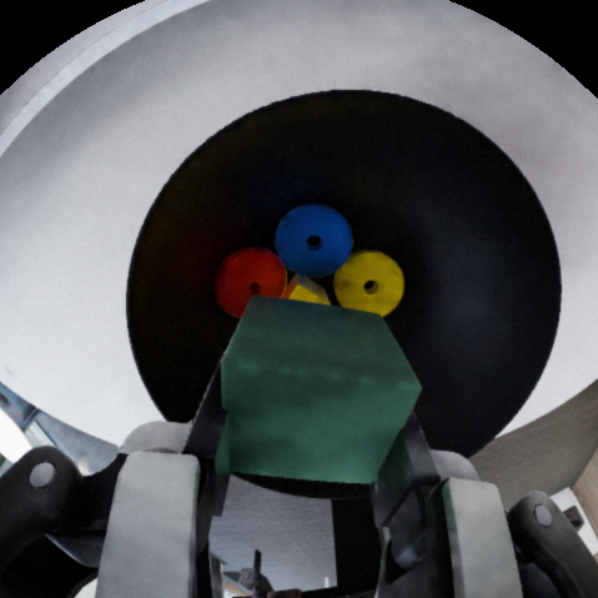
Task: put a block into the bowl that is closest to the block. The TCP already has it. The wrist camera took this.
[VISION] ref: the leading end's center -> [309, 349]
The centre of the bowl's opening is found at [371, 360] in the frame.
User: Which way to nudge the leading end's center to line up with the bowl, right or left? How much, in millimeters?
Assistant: 18.4 mm right
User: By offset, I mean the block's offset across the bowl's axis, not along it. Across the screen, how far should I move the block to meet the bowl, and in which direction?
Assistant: 18.4 mm to the right
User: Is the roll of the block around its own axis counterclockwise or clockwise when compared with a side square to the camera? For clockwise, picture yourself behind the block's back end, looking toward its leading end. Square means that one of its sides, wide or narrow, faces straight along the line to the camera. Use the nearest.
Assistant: Clockwise
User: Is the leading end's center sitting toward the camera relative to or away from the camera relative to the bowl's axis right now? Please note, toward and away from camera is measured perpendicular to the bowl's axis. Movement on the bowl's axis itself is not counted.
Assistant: Toward
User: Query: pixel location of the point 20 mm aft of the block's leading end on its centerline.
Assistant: [310, 390]
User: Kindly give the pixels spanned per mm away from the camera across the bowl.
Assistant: 2.5
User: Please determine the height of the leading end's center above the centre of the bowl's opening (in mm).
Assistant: 5.8
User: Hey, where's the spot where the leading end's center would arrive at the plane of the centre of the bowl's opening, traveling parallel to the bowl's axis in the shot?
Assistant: [308, 341]
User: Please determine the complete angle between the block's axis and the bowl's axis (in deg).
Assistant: 1
